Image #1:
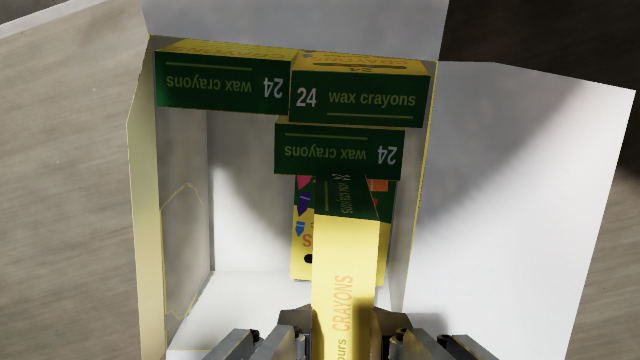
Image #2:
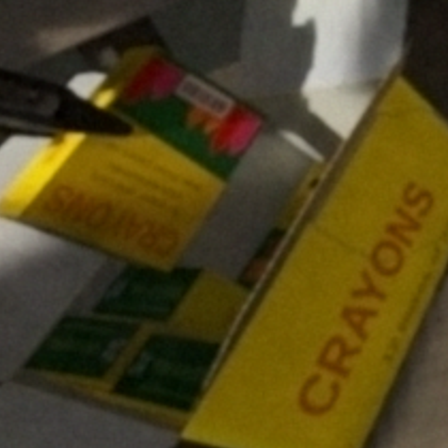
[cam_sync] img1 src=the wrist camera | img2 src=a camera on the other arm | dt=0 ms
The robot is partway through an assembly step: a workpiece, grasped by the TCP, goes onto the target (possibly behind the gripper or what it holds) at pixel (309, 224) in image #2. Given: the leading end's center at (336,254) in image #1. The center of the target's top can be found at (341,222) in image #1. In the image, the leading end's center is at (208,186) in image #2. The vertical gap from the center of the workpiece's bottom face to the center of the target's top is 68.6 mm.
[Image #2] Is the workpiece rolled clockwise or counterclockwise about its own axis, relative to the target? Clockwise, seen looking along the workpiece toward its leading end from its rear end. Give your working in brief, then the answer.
Across its leading end, its midline runs from (153,270) to (256,115)
Matched to the target, that would run from (151,270) to (258,115)
So it's rolled about 2° counterclockwise
Answer: counterclockwise
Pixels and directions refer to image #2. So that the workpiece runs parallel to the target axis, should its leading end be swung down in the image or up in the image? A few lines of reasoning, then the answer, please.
Leading end at (208,186)
50 mm back along its center line: (120,142)
If it were straight, that would be at (123,137)
The difference has a component of 6.3 px down in the image
At about 2.35 px/mm, that's 6.3 / 2.35 = 2.7 mm
Its rear end leans asin(2.7 / 50) = 3° that way, so its leading end points up in the image
Answer: down
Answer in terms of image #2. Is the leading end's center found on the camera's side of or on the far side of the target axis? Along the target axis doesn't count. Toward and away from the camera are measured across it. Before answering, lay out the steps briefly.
Image #2: leading end at (208,186), target at (309,224)
Image #1: leading end at (336,254), target at (341,222)
Let g be the gap along the axis, d the offset away from image #2's camera, and s the offset downward in image #2
s ≈ 10.4 mm
In image #2 it looks 54.2 mm out along the axis: 0.84 g + 0.53 d - 0.01 s = 54.2
In image #1 it looks -2.7 mm across the axis (right is positive): 0.94 d + 0.35 s = -2.7
Solving: g = 68.9 mm, d = -6.7 mm
Answer: camera's side
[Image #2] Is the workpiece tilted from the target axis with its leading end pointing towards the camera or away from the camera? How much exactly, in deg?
away, 2°
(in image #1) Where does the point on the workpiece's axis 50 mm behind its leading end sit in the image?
(334,300)
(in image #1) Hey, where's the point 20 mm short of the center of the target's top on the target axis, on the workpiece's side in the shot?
(341,235)
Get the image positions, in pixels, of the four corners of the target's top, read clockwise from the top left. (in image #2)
(315,161), (384,162), (300,300), (228,290)
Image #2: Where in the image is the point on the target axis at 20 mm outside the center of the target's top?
(284,209)
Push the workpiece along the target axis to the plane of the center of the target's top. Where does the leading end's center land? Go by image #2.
(302,241)
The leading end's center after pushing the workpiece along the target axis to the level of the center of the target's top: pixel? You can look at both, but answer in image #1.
(337,206)
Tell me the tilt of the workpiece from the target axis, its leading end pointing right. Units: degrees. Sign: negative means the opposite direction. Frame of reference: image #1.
1
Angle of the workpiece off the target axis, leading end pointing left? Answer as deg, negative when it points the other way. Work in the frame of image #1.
-1
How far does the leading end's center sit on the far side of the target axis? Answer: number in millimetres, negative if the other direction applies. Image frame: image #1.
-12.1
